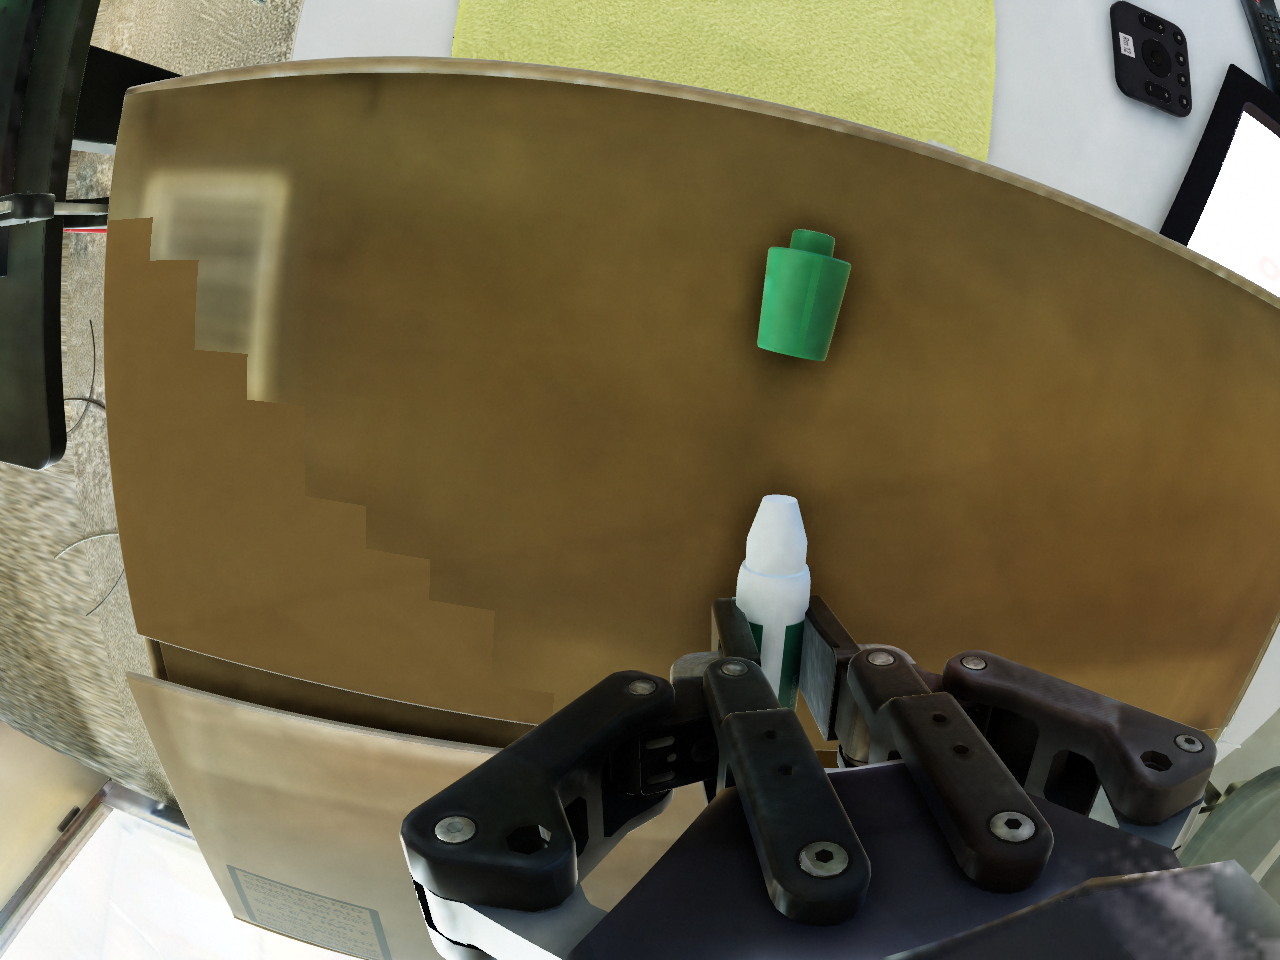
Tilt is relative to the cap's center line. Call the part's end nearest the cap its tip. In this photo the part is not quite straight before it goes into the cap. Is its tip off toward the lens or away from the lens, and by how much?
Away from the lens, 2°
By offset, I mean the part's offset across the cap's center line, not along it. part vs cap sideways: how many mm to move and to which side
5.0 mm, left
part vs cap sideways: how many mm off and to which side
5.0 mm, right
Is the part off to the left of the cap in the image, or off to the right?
It's off to the right.
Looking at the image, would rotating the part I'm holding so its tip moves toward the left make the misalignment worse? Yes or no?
Yes
